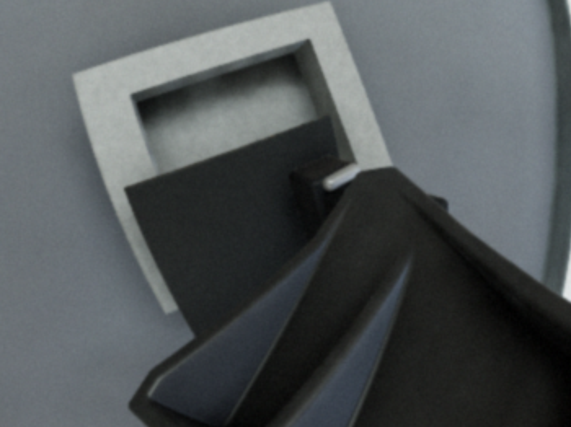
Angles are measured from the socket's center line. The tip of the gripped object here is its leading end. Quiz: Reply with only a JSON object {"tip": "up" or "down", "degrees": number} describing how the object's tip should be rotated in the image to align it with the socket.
{"tip": "down", "degrees": 10}
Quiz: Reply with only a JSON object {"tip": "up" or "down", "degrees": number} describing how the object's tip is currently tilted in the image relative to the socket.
{"tip": "up", "degrees": 10}
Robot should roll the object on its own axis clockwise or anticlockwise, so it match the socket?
anticlockwise
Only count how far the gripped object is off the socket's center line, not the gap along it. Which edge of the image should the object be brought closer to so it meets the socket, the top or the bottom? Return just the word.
top
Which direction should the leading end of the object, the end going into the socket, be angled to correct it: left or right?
right
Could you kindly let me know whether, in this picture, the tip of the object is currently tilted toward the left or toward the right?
The tip is tilted toward the left.
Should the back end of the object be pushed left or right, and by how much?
Left, 11°
